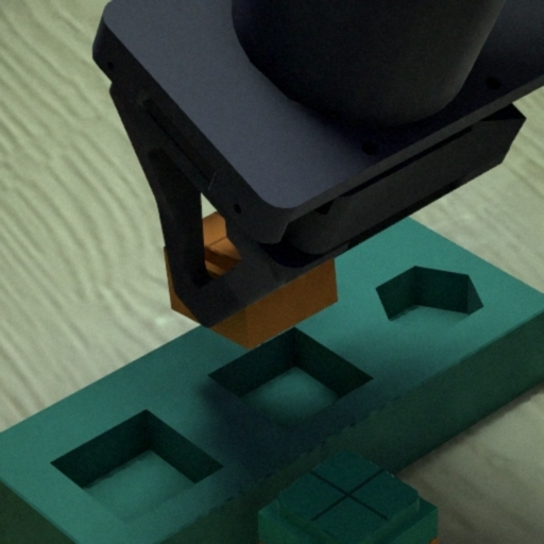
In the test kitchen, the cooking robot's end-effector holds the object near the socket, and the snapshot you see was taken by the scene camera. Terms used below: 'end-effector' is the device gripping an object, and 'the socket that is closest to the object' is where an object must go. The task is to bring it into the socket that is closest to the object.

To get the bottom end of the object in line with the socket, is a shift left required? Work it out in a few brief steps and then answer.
Bottom at (254, 305), socket at (290, 376)
Gap along the axis ≈ 29.1 mm
Pushed straight in, it lands at (257, 390)
Its miss has a component of 32.9 px left
Scale that way ≈ 3.63 px/mm
Offset = 32.9 / 3.63 = 9.1 mm
Answer: no
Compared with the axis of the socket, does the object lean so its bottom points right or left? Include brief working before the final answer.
Bottom at (254, 305)
10 mm back along its center line: (250, 272)
If it were straight, that would be at (253, 274)
The difference has a component of 2.2 px left
At about 3.79 px/mm, that's 2.2 / 3.79 = 0.6 mm
Its tail end leans asin(0.6 / 10) = 3° that way, so its bottom points right
Answer: right
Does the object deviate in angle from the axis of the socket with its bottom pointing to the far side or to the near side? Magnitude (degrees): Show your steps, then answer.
If it were straight, the object would be seen about 54° from end-on
It's seen about 59° from end-on
Its tail end leans 59 - 54 = 5° to the far side, so its bottom points to the near side
Answer: near side, 5 degrees
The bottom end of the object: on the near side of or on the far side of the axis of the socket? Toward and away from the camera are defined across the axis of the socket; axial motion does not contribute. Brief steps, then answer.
Bottom at (254, 305), socket at (290, 376)
Gap along the axis ≈ 29.1 mm
Pushed straight in, it lands at (257, 390)
Its miss has a component of 12.8 px to the near side
Scale that way ≈ 2.26 px/mm
Offset = 12.8 / 2.26 = 5.7 mm
Answer: near side
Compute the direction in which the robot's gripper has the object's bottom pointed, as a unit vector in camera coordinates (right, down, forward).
[0.09, 0.86, 0.50]
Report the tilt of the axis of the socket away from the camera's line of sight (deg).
52 degrees
